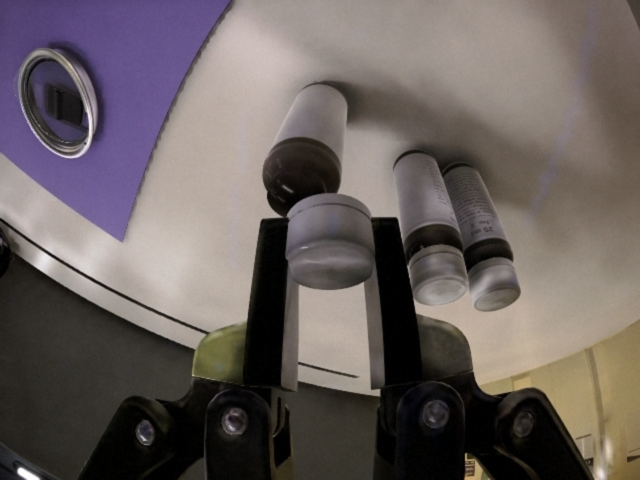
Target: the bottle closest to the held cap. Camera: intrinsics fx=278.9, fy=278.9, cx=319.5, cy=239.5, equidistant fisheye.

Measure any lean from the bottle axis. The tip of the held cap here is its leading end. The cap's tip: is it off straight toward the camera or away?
Toward, by 2°.

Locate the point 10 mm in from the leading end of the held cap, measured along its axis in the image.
[330, 257]

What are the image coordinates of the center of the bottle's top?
[295, 200]

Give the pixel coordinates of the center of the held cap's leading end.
[329, 223]

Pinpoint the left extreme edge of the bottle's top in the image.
[266, 195]

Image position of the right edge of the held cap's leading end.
[370, 227]

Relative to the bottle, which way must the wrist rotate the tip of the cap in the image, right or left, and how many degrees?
Right, 7 degrees

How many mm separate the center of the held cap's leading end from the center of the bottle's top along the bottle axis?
8.6 mm

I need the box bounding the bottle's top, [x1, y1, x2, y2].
[266, 177, 324, 220]

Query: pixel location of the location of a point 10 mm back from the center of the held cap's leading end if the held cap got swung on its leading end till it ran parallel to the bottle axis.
[325, 255]

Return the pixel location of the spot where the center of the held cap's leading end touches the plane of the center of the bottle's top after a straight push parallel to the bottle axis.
[331, 200]

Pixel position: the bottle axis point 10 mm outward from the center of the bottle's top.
[288, 227]

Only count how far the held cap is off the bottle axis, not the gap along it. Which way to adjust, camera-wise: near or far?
Far.

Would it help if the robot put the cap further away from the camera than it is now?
Yes

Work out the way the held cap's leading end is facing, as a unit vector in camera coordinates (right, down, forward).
[-0.01, -0.80, 0.60]
